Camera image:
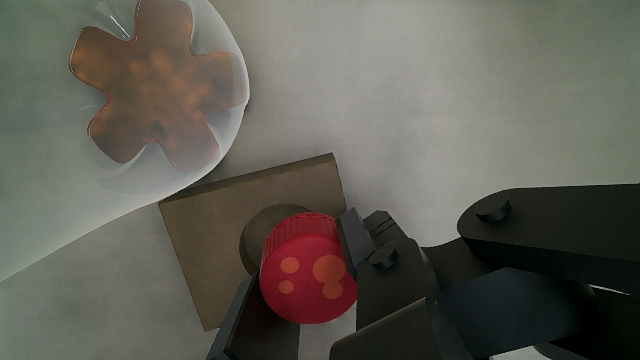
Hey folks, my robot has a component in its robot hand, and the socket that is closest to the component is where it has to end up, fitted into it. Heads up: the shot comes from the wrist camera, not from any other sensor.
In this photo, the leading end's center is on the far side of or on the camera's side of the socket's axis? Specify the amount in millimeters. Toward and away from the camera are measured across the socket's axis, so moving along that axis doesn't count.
2.8 mm to the camera's side
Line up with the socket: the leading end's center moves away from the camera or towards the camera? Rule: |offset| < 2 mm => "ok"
away
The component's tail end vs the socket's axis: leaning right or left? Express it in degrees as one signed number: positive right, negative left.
3
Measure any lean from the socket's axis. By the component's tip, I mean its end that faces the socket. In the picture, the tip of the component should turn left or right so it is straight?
right
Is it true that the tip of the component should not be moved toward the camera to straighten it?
Yes
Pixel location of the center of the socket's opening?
(286,248)
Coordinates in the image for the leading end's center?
(309,254)
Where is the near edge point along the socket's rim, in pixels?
(290,203)
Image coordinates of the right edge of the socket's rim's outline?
(332,252)
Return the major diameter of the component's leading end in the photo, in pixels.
93
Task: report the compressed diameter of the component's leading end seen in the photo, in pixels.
82
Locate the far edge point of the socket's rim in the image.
(282,291)
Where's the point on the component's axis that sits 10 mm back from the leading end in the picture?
(310,272)
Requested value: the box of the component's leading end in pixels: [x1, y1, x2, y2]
[262, 211, 355, 294]
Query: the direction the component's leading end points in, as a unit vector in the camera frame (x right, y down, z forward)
[-0.07, -0.29, 0.96]
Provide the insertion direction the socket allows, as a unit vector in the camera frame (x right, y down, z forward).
[-0.03, -0.21, 0.98]
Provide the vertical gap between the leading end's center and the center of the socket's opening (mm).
9.6
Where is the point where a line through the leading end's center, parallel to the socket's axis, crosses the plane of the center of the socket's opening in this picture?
(309,243)
